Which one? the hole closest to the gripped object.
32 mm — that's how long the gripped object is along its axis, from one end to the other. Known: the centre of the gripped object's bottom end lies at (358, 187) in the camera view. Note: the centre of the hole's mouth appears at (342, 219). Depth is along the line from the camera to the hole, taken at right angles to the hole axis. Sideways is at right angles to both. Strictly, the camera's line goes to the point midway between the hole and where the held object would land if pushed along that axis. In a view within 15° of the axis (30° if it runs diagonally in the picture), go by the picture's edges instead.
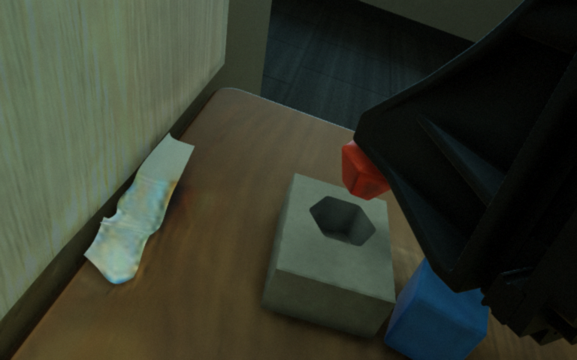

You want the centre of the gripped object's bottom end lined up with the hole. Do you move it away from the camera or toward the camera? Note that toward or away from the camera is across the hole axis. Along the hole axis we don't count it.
away
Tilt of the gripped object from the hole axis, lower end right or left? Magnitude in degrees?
left, 5°
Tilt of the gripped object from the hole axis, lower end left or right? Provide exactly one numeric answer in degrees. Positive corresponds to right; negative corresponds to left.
-5
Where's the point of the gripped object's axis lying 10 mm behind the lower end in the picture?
(370, 169)
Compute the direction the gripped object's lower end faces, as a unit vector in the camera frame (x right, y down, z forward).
[-0.36, 0.73, 0.58]
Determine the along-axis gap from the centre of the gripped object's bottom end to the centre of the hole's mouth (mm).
20 mm
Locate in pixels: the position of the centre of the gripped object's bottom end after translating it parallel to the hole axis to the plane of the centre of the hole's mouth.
(341, 223)
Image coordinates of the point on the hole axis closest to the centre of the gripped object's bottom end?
(360, 184)
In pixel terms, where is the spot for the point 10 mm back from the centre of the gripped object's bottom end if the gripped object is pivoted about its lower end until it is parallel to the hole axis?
(368, 168)
